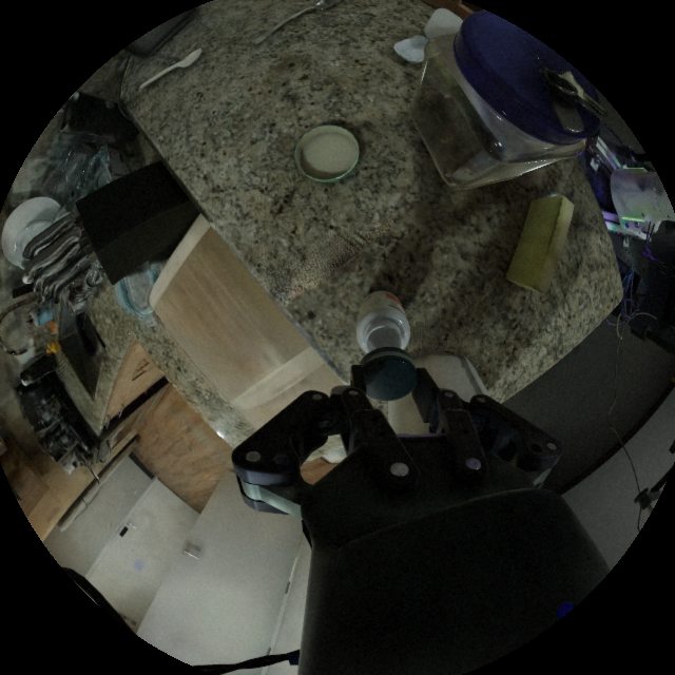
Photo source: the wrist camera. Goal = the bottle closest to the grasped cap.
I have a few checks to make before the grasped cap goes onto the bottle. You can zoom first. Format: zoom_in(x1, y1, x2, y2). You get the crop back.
zoom_in(320, 300, 450, 430)
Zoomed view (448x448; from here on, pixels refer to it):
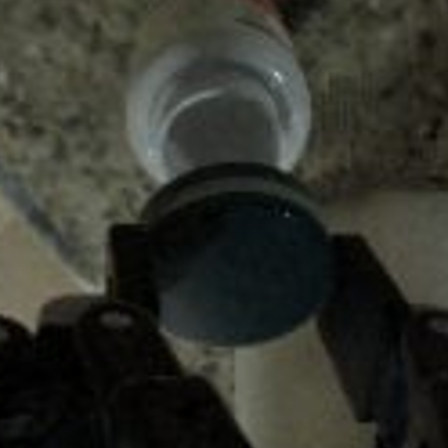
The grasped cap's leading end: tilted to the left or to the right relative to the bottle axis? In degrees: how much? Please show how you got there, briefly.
Leading end at (230,238)
10 mm back along its center line: (233,273)
If it were straight, that would be at (232,263)
The difference has a component of 1.2 px to the right
At about 5.12 px/mm, that's 1.2 / 5.12 = 0.2 mm
Its back end leans asin(0.2 / 10) = 1° that way, so its leading end points to the left
Answer: left, 1°
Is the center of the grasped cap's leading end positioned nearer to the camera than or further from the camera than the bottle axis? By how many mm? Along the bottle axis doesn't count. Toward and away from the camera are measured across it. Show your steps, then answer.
Leading end at (230,238), bottle at (221,151)
Gap along the axis ≈ 38.1 mm
Pushed straight on, it lands at (224,163)
Its miss has a component of 12.0 px further from the camera
Scale that way ≈ 3.76 px/mm
Offset = 12.0 / 3.76 = 3.2 mm
Answer: further, 3.2 mm
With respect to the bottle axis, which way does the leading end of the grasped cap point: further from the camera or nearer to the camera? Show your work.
Leading end at (230,238)
10 mm back along its center line: (233,273)
If it were straight, that would be at (232,263)
The difference has a component of 10.3 px further from the camera
At about 4.39 px/mm, that's 10.3 / 4.39 = 2.3 mm
Its back end leans asin(2.3 / 10) = 13° that way, so its leading end points nearer to the camera
Answer: nearer
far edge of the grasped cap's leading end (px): (234,305)
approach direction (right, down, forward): [0.14, -0.37, 0.92]
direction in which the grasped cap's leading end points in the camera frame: [0.08, -0.57, 0.82]
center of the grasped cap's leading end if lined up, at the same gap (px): (227,225)
